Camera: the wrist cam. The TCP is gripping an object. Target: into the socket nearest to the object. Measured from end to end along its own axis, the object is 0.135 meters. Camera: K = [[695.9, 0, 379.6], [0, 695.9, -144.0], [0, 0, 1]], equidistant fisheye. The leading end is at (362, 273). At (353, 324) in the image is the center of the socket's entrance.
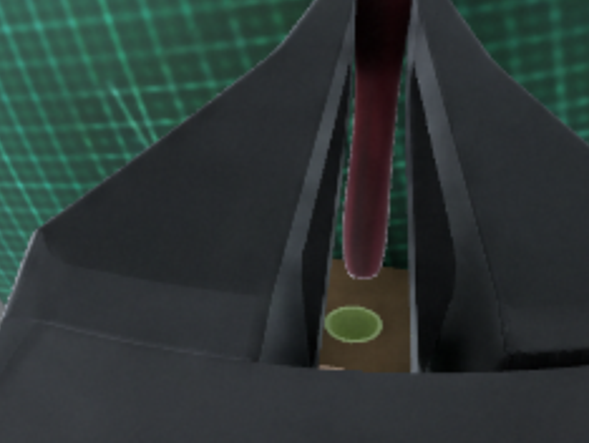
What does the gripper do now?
Move the object 1.5 mm left and 6.9 mm farther from the camera. Then guide it straight in.
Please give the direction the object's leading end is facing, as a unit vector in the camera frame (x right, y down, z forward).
[-0.06, 0.96, 0.26]
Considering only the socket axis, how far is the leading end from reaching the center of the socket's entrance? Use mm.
29.3 mm
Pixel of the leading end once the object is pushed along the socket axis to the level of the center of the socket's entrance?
(358, 345)
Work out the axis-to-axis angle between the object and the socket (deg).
1°
